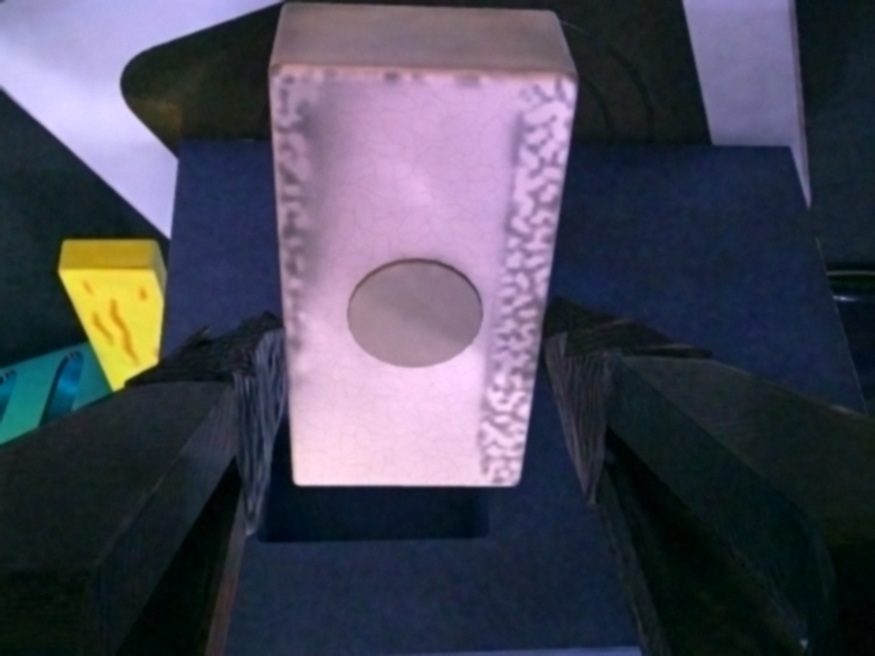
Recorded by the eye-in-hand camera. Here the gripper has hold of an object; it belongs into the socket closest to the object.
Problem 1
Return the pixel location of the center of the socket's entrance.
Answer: x=373, y=471

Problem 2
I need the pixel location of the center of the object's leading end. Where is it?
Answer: x=406, y=441

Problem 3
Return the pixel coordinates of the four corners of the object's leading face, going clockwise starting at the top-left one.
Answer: x=301, y=398, x=507, y=400, x=520, y=489, x=292, y=488

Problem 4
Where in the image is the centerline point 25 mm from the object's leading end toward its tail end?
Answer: x=411, y=325

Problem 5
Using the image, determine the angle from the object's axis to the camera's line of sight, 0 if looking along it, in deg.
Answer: 45

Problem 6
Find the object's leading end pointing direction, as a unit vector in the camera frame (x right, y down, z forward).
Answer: [-0.05, 0.78, 0.62]

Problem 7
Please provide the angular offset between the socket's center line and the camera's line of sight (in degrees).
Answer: 22

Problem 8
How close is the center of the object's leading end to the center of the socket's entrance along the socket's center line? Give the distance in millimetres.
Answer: 17.8 mm

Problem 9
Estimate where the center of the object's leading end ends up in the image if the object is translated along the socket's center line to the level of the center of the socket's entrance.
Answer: x=401, y=480

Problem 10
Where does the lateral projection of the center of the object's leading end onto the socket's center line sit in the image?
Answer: x=375, y=432

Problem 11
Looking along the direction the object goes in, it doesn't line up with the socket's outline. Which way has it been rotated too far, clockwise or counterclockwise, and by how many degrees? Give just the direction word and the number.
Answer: clockwise 2

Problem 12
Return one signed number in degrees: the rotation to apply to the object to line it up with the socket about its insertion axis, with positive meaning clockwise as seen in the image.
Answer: -2

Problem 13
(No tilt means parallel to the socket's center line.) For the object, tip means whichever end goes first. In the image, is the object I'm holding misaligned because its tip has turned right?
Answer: Yes

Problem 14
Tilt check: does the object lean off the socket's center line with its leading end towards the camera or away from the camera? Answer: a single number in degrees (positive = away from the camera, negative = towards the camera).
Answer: -22

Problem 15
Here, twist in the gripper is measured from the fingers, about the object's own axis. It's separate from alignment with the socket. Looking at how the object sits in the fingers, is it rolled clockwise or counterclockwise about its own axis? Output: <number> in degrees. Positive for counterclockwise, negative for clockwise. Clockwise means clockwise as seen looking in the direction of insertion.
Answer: -1

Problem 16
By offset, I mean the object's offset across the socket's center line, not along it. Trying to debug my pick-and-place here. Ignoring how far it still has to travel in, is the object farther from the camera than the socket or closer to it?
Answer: Closer

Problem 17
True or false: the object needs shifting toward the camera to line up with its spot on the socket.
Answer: False
